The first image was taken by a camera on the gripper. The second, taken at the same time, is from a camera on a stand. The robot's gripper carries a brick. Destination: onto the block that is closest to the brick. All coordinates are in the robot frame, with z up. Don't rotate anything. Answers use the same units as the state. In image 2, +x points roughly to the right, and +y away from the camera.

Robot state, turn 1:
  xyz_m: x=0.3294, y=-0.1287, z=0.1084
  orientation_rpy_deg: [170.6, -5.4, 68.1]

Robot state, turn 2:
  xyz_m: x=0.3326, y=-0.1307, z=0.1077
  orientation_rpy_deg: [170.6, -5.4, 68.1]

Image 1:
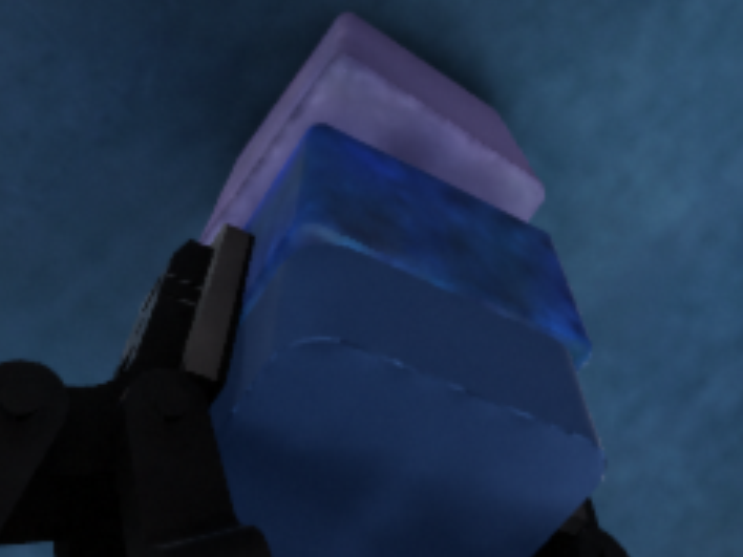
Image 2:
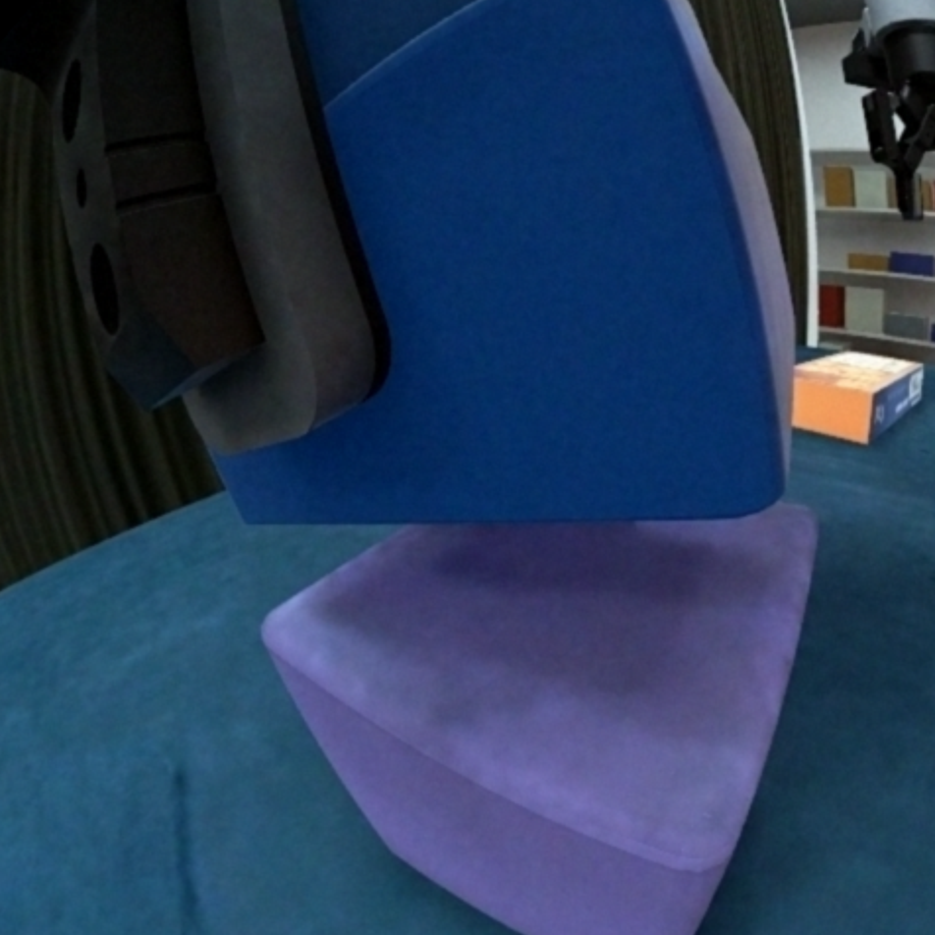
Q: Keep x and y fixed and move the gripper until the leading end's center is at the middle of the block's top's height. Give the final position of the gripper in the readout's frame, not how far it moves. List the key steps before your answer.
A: Now at x=0.3326, y=-0.1307, z=0.1077
Move by x=0.0000, y=0.0000, z=-0.0242
x: 0.3326 + 0.0000 = 0.3326
y: -0.1307 + 0.0000 = -0.1307
z: 0.1077 - 0.0242 = 0.0835
Final answer: x=0.3326, y=-0.1307, z=0.0835
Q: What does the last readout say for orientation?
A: [170.6, -5.4, 68.1]
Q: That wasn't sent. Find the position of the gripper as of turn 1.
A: x=0.3294, y=-0.1287, z=0.1084
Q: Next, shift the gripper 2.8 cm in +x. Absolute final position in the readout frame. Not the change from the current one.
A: x=0.3606, y=-0.1307, z=0.1077
